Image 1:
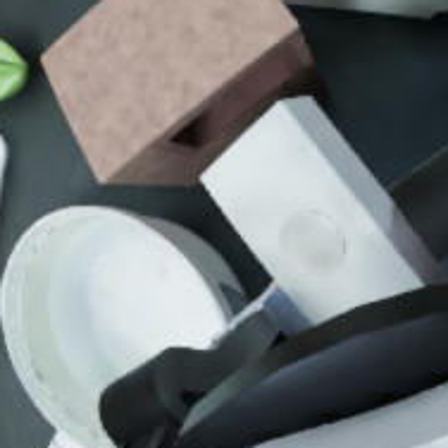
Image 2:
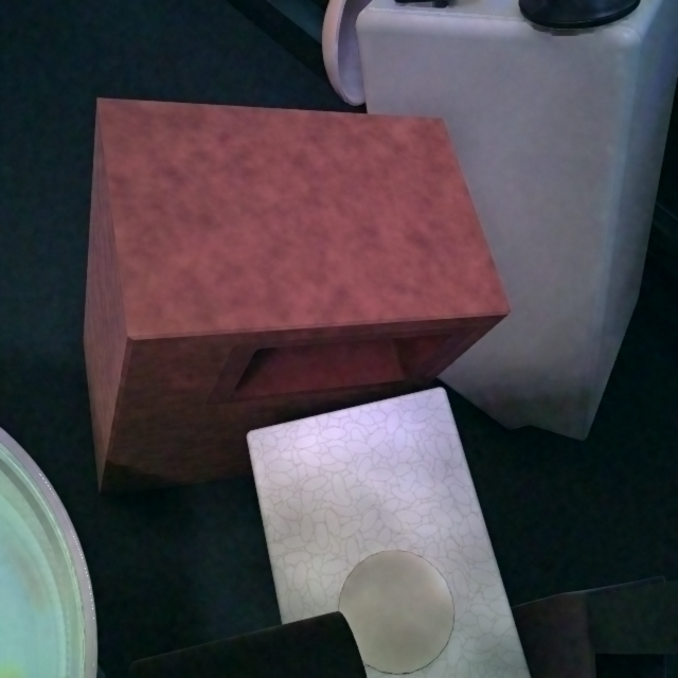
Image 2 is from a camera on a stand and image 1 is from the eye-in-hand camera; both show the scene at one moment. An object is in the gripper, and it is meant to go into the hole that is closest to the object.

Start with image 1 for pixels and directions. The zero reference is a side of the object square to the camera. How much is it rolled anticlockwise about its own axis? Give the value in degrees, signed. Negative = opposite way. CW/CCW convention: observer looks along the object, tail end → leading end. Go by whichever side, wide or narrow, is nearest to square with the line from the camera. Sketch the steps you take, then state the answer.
Across its leading end, its midline runs from (217, 170) to (296, 96)
Square to the camera, that would run from (204, 172) to (303, 99)
So it's rolled about 29° anticlockwise
=> 29
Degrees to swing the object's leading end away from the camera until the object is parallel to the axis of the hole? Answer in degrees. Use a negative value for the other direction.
1
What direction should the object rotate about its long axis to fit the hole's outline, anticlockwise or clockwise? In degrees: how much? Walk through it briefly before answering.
Across its leading end, its midline runs from (217, 170) to (296, 96)
Matched to the hole, that would run from (207, 172) to (302, 97)
So it's rolled about 21° anticlockwise
=> Clockwise, 21°
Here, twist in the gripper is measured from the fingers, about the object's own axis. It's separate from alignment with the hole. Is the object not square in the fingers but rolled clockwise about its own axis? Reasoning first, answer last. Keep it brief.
Across its leading end, its midline runs from (217, 170) to (296, 96)
Square in the fingers, that would run from (209, 172) to (301, 96)
So it's rolled about 15° anticlockwise
=> No
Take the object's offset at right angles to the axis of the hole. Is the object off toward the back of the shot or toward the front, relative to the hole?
Toward the back
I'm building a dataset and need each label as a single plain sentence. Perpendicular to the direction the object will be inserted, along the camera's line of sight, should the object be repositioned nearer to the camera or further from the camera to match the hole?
It should be repositioned nearer to the camera.
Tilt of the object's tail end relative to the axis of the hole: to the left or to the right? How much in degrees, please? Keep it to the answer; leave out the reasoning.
Right, 1°
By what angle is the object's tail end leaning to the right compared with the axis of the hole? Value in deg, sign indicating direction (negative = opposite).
1
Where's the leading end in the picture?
(253, 135)
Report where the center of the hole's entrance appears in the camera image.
(233, 105)
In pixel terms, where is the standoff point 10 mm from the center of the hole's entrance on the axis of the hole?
(251, 131)
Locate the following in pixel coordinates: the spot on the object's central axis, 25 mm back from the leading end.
(302, 200)
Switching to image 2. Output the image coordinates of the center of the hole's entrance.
(339, 366)
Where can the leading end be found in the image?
(346, 421)
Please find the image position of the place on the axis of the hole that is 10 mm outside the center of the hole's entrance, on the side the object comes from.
(351, 412)
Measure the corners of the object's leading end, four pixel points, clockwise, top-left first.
(244, 430), (445, 384), (432, 413), (259, 454)
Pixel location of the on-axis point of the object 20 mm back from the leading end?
(370, 520)
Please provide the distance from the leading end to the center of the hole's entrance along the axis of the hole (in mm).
11.0 mm
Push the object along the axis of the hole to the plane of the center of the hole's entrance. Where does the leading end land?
(333, 371)
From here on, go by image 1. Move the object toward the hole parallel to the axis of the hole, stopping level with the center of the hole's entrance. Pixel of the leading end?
(234, 107)
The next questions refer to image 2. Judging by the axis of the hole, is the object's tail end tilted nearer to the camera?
No
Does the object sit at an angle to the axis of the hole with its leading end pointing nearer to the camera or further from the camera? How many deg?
Nearer, 2°
